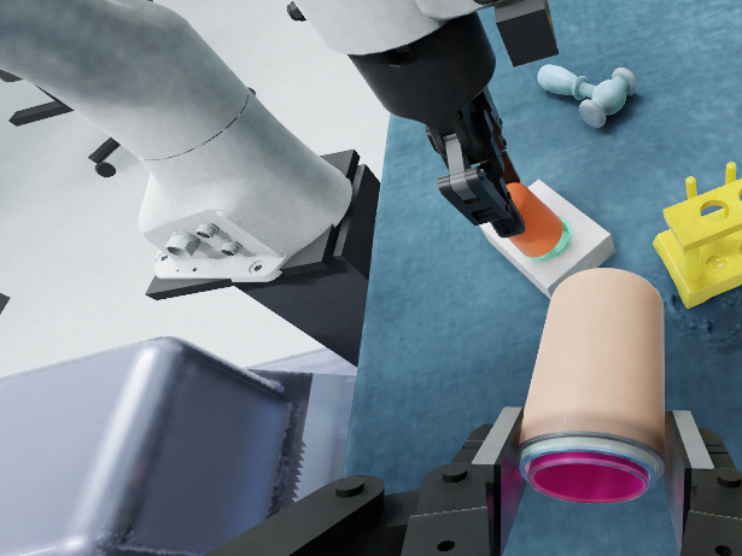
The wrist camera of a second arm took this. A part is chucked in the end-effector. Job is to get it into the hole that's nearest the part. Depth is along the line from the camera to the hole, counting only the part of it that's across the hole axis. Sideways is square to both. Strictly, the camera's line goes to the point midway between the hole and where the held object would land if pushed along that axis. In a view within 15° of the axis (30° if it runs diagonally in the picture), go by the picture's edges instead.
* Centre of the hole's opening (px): (544, 237)
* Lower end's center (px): (540, 235)
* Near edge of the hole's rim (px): (553, 255)
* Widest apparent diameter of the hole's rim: 50 px
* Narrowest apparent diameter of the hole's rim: 38 px
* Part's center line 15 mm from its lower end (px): (531, 226)
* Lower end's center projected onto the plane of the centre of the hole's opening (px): (546, 246)
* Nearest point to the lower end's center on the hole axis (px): (539, 226)

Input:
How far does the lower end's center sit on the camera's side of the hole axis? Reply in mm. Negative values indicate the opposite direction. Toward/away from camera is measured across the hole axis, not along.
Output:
10.4

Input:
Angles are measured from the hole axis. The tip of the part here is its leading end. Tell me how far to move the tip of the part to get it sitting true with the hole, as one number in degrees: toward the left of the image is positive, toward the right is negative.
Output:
14°
